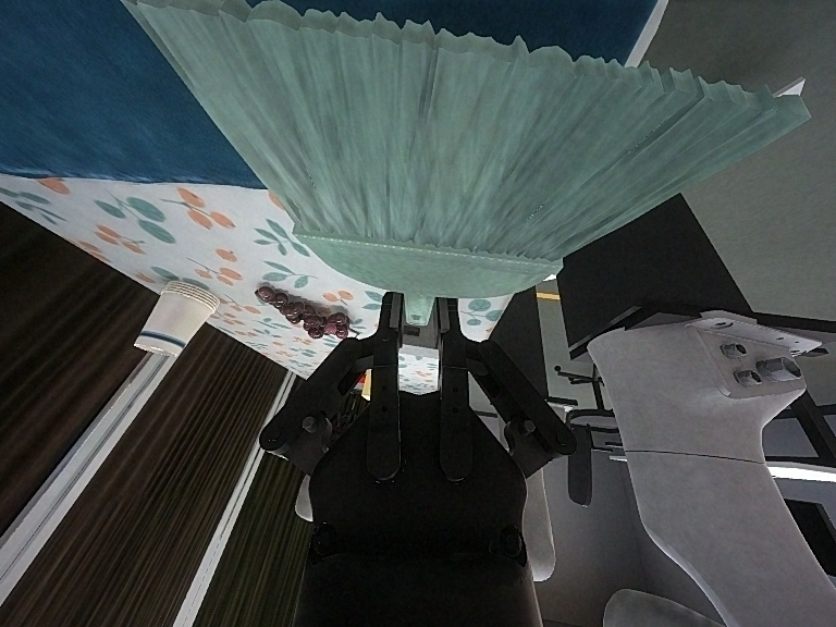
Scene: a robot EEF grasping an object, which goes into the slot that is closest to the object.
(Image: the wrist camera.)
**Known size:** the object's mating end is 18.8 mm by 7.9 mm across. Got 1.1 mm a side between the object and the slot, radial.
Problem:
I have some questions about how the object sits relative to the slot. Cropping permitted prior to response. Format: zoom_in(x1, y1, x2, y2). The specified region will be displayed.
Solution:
zoom_in(360, 240, 470, 350)
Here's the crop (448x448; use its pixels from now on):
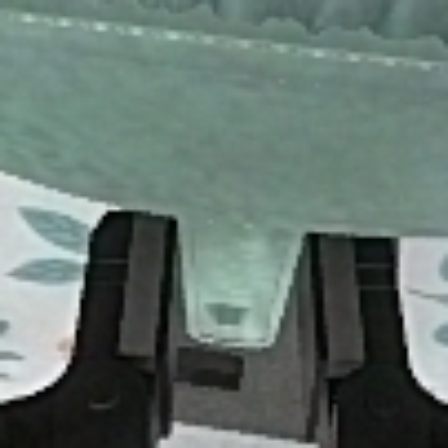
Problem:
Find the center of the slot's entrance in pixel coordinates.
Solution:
[200, 367]
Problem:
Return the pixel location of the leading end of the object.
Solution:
[232, 329]
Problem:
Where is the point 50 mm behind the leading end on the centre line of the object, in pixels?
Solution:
[245, 255]
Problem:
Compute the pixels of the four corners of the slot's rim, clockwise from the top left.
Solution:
[162, 343], [245, 355], [239, 391], [155, 378]
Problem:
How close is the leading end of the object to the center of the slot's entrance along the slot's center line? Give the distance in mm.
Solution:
Hard to tell from this far: probably 20 to 46 mm. A closer look would settle it.
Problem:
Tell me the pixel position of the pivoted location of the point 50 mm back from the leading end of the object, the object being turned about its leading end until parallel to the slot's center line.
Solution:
[251, 205]
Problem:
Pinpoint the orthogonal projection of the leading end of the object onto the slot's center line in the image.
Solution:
[205, 316]
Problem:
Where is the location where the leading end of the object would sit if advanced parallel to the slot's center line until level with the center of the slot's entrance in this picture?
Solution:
[224, 379]
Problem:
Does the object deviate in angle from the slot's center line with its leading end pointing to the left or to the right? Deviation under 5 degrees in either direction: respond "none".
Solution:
none
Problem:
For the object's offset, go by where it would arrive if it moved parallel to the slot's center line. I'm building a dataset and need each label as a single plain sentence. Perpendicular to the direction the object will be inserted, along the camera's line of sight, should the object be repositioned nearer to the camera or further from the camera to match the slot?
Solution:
It should be repositioned further from the camera.
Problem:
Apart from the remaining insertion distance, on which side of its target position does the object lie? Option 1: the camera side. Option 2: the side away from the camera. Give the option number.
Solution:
1
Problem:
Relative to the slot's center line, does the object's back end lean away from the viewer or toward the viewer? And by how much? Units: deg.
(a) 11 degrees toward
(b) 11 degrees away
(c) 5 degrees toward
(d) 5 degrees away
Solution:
a
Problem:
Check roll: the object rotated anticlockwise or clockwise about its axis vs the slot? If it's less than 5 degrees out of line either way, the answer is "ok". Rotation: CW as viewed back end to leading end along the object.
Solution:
ok
